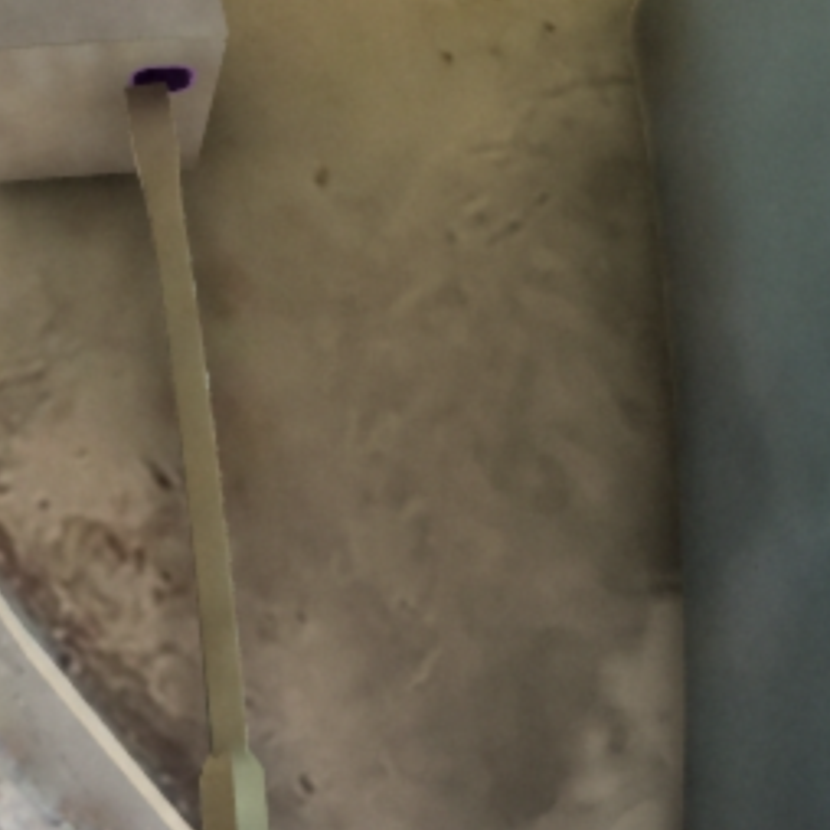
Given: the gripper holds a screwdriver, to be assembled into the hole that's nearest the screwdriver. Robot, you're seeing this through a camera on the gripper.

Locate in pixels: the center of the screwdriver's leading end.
[145, 85]

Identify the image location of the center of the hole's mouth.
[162, 80]

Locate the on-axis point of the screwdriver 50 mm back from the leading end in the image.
[183, 335]

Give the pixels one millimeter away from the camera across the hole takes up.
2.9

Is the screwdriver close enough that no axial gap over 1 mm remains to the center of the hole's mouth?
yes

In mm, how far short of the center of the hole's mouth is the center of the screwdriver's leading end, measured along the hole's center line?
0.6 mm

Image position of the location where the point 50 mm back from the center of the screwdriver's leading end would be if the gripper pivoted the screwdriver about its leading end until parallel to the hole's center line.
[184, 334]

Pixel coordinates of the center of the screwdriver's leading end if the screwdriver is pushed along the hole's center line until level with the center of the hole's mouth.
[144, 83]

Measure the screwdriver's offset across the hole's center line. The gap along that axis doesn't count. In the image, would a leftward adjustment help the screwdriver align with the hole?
No

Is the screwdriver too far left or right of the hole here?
left

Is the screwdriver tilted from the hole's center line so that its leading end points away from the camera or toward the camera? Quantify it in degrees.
toward, 0.5 degrees
